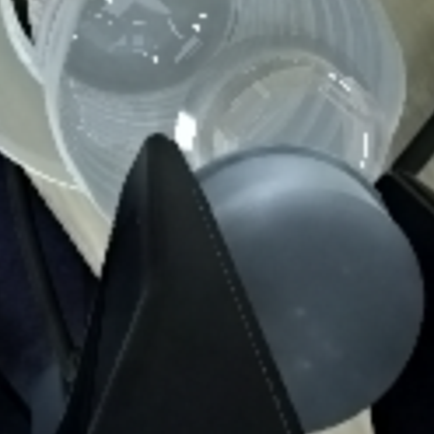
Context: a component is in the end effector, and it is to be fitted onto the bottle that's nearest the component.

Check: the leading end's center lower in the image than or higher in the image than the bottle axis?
lower
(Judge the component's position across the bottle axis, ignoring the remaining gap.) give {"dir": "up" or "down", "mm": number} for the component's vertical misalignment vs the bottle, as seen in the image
{"dir": "down", "mm": 4.8}
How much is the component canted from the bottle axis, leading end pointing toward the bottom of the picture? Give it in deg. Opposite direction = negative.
-2
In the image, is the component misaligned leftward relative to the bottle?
Yes
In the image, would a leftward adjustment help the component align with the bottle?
No
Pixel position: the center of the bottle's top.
(303, 160)
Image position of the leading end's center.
(268, 267)
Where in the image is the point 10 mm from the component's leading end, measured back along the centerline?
(294, 309)
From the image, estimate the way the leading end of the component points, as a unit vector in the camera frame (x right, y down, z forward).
[-0.18, -0.19, 0.97]
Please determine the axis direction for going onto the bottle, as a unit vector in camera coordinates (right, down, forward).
[-0.18, -0.16, 0.97]
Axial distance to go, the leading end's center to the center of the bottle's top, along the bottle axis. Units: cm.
2.31 cm
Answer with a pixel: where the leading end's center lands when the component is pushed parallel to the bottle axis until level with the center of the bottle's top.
(224, 199)
